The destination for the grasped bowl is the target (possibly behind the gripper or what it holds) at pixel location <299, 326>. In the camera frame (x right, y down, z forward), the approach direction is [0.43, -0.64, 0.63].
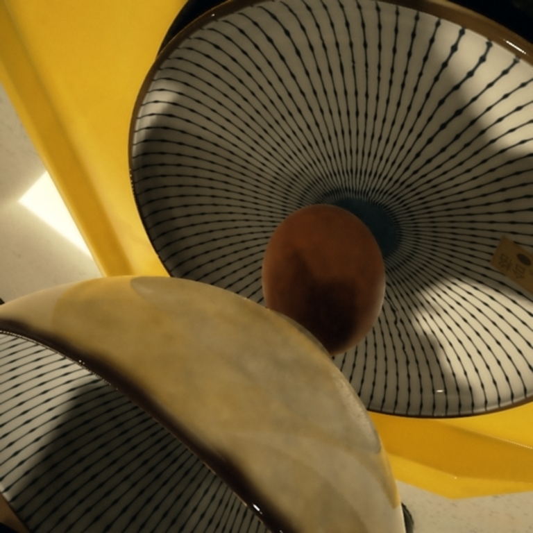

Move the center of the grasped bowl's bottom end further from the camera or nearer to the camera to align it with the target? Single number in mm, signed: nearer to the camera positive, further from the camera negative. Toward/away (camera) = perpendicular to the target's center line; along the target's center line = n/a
+3.5
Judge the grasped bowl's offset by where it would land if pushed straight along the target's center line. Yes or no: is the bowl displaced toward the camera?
No
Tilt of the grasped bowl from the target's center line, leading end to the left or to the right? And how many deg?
5° right
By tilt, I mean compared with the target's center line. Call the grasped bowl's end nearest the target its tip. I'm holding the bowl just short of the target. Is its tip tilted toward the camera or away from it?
Away from the camera.
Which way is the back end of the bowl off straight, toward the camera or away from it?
Toward the camera, by 9°.
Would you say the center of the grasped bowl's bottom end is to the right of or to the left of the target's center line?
Left
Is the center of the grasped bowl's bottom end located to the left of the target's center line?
Yes
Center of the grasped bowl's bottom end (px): (273, 367)
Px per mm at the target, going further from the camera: 1.8
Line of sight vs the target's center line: 55°
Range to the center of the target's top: 16.0 cm
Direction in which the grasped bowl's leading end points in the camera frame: [0.47, -0.49, 0.73]
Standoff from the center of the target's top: 15.7 mm
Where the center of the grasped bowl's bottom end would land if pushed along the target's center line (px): (293, 330)
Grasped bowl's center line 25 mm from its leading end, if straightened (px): (235, 436)
